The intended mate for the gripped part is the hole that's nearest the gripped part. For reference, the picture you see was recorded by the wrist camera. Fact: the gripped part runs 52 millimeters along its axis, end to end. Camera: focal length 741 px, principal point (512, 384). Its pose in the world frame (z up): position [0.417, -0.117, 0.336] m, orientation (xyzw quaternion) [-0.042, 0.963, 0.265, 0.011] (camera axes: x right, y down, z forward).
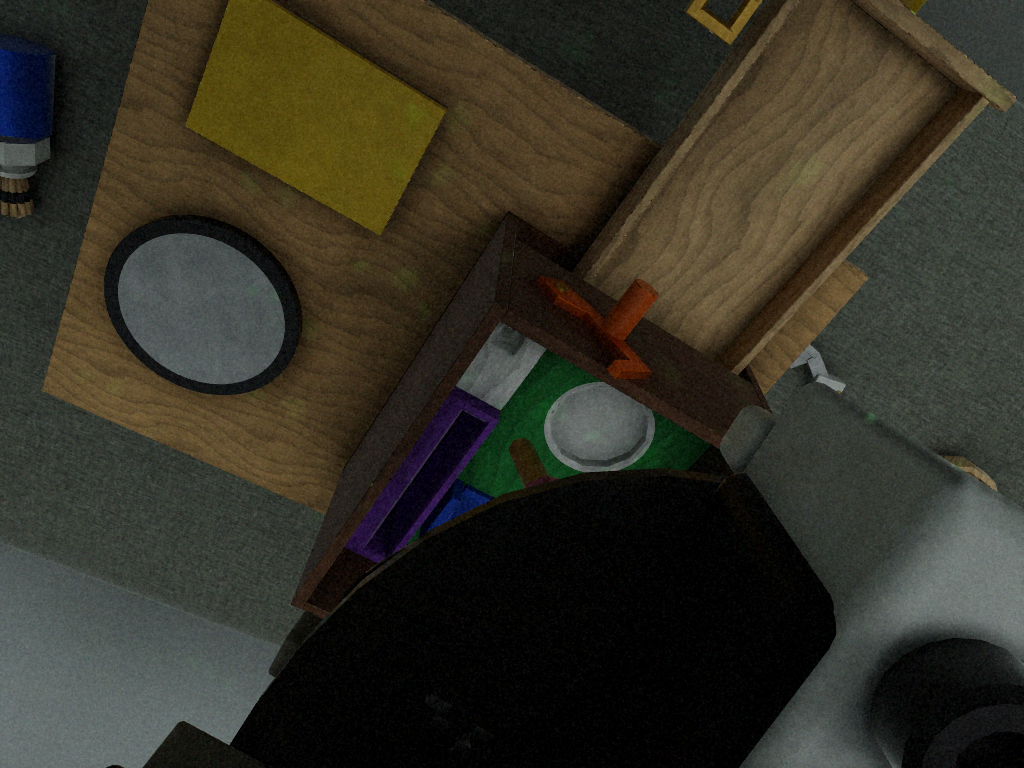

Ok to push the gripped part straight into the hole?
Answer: Not yet. Swing the gripped part's back end 12 deg left and 12 deg farther from the camera, pivoting on its leading end. Shift the gripped part 5.4 mm left and 2.3 mm closer to the camera. Then slide it straight in.
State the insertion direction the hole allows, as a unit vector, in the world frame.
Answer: [0.00, 0.00, -1.00]
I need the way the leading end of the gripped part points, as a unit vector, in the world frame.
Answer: [0.21, 0.20, -0.96]
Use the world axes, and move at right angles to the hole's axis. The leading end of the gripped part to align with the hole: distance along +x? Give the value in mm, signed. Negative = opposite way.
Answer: +5.4
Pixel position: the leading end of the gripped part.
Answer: (518, 444)
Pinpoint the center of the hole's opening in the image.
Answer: (508, 340)
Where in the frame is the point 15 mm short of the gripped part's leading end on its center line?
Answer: (531, 470)
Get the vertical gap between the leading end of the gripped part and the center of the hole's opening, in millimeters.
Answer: 52.7
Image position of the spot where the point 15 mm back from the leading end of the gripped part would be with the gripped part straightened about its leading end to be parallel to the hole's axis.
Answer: (516, 480)
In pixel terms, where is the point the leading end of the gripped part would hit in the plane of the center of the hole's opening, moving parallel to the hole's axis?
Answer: (524, 348)
